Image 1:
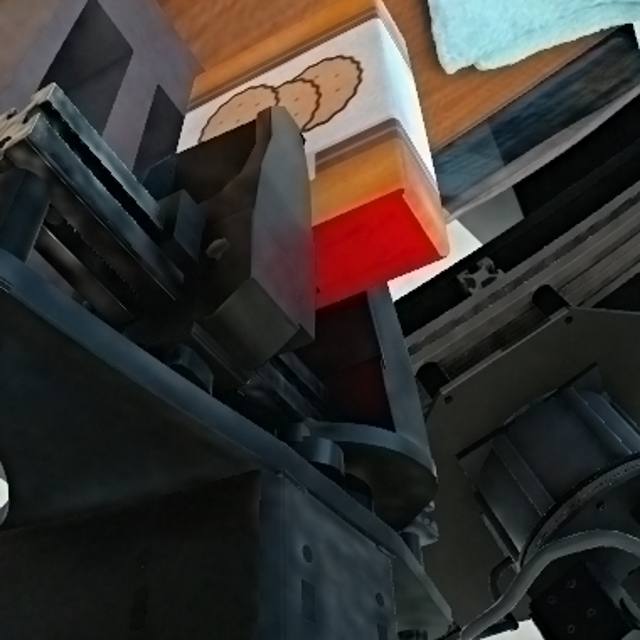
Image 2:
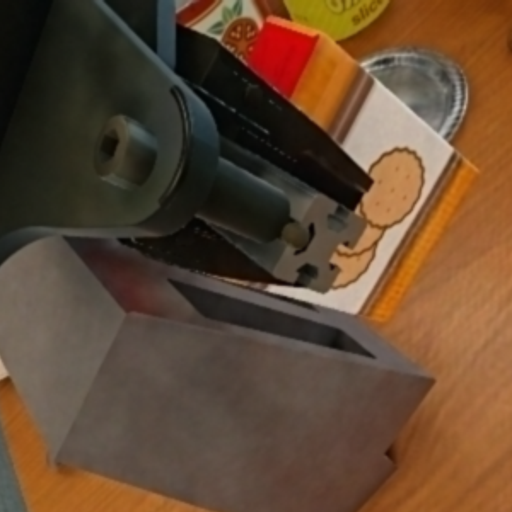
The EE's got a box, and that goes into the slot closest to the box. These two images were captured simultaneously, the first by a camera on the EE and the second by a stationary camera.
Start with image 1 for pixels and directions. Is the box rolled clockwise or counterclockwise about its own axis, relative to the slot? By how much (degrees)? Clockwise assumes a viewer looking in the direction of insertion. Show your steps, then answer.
Across its leading end, its midline runs from (169,166) to (217,222)
Matched to the slot, that would run from (169,166) to (217,222)
So it's rolled about 0°
Final answer: 0°
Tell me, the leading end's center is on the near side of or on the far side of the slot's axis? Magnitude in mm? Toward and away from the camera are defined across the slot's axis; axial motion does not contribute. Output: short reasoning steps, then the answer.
Image 1: leading end at (194,195), slot at (157,195)
Image 2: leading end at (293,288), slot at (287,324)
Let g be the gap along the axis, d the offset away from image 1's camera, and s the offset downward in image 1
s ≈ 3.2 mm
In image 1 it looks 6.7 mm out along the axis: 0.89 g + 0.45 d = 6.7
In image 2 it looks -3.4 mm across the axis (right is positive): 0.93 d + 0.36 s = -3.4
Solving: g = 10.0 mm, d = -4.9 mm
Final answer: Near side, 4.9 mm
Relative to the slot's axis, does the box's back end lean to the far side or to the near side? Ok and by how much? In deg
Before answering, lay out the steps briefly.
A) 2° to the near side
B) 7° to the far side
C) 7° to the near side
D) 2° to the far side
If it were straight, the box would be seen about 66° from end-on
It's seen about 64° from end-on
Its back end leans 66 - 64 = 2° to the near side, so its leading end points to the far side
Final answer: A
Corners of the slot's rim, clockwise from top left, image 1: (157,82), (197,134), (161,348), (100,288)
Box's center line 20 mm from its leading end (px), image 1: (277,156)
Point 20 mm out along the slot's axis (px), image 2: (326,260)
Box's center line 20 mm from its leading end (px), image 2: (332,217)
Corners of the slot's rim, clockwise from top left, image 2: (164,277), (341,329), (378,359), (204,317)
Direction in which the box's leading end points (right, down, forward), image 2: [-0.46, 0.83, 0.32]
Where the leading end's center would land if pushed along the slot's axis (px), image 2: (274,321)
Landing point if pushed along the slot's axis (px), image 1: (155,213)
